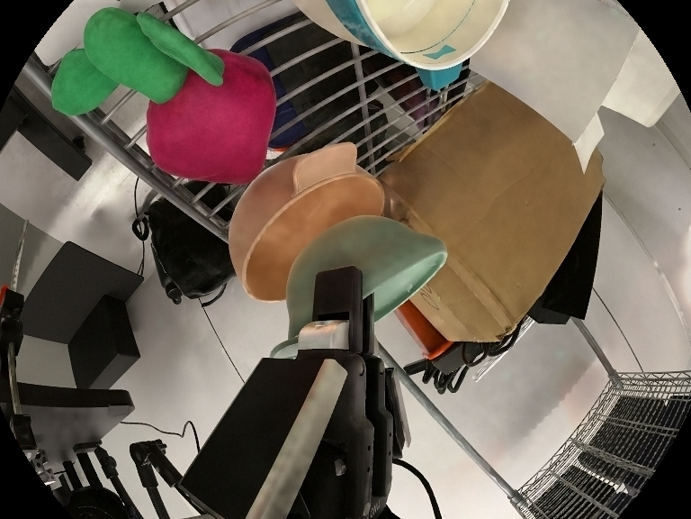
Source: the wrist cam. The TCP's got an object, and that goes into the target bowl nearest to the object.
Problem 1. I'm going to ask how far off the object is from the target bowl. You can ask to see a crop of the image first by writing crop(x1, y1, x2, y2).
crop(130, 70, 410, 350)
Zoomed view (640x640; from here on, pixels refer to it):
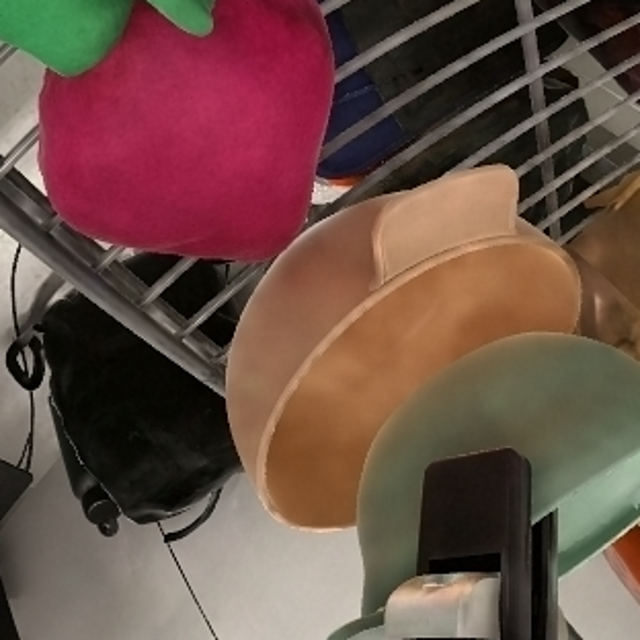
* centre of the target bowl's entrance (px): (436, 403)
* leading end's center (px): (472, 418)
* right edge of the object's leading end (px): (571, 347)
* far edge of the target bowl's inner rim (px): (480, 451)
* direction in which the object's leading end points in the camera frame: [-0.54, -0.76, 0.36]
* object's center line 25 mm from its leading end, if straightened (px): (522, 476)
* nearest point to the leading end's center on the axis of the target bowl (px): (449, 419)
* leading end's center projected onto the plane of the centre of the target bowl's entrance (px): (459, 404)

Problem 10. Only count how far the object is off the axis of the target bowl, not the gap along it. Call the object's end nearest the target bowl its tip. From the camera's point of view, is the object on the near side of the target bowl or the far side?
The far side.

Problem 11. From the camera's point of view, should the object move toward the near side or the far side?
Toward the near side.

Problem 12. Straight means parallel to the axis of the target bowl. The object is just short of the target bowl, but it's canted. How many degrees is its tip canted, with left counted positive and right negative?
-6°

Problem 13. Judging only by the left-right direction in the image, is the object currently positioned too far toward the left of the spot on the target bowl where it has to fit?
No

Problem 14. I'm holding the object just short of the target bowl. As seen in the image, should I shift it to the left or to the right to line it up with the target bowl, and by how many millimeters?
To the left, 5 mm
